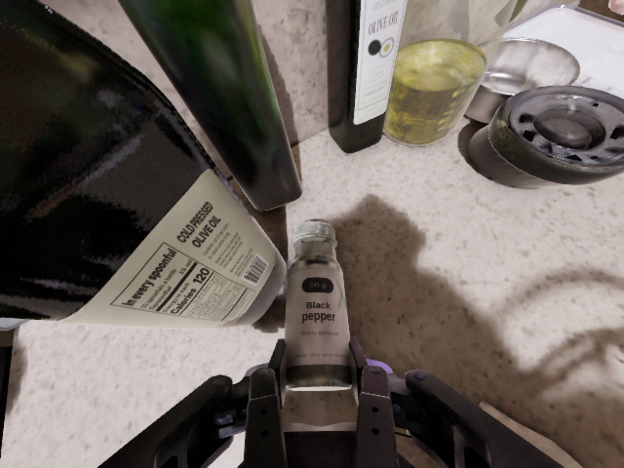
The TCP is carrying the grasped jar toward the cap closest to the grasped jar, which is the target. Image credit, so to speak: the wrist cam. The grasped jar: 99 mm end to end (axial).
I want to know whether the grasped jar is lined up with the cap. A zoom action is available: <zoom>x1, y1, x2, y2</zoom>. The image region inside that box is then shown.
<zoom>190, 180, 430, 420</zoom>
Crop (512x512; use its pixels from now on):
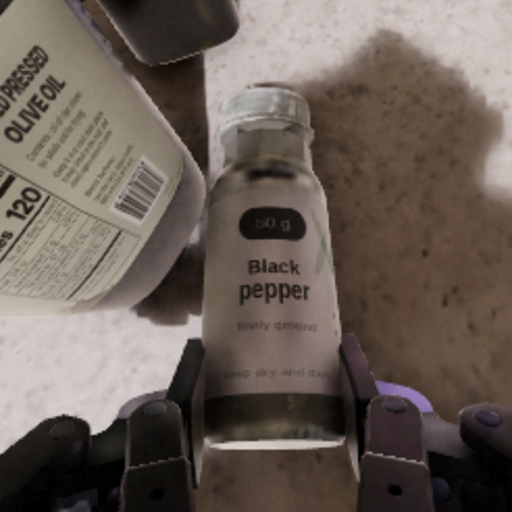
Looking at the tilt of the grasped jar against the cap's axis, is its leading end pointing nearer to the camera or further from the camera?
Further
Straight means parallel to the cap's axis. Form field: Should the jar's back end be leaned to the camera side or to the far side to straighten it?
The back end should be leaned 11° to the far side.
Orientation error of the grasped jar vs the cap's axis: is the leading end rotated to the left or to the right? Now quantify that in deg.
1 degree right
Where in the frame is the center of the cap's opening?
x=264, y=139
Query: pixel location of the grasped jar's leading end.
x=266, y=154
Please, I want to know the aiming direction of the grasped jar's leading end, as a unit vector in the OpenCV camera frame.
[-0.01, -0.77, 0.63]
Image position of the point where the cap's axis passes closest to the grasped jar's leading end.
x=265, y=156
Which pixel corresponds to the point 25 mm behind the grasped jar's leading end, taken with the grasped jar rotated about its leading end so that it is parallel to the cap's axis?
x=269, y=212
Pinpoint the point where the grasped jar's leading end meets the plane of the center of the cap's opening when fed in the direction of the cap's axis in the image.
x=265, y=137
